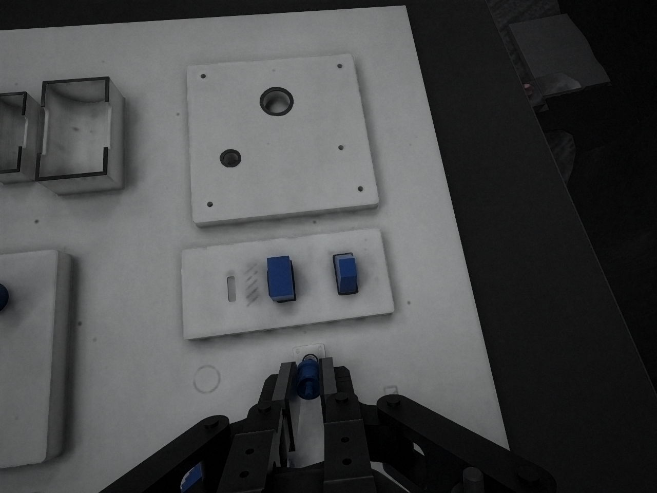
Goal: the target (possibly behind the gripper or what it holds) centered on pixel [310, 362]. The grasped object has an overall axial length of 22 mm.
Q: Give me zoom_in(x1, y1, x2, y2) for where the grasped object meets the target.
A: zoom_in(240, 330, 340, 430)
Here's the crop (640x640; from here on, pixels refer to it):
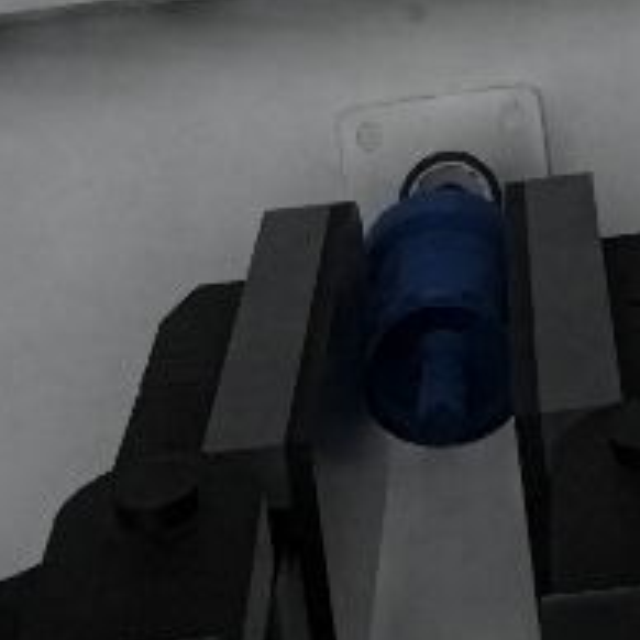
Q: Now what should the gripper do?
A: Swing the grasped object's back end 26 degrees up in the image, pivoting on its leading end. Shift the grasped object 4.4 mm up in the image. Then push it straight on.
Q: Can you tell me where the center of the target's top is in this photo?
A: (450, 206)
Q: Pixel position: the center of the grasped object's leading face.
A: (444, 267)
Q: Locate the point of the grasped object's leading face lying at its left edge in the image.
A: (356, 267)
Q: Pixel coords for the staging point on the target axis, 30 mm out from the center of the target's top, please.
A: (451, 218)
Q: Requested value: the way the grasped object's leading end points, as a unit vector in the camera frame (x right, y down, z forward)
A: [-0.04, -0.18, 0.98]
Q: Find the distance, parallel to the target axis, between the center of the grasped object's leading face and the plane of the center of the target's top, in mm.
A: Hard to tell when looking along the axis: probably 0 to 7 mm. A side view would help.
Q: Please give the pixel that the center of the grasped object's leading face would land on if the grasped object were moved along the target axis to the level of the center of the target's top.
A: (444, 264)
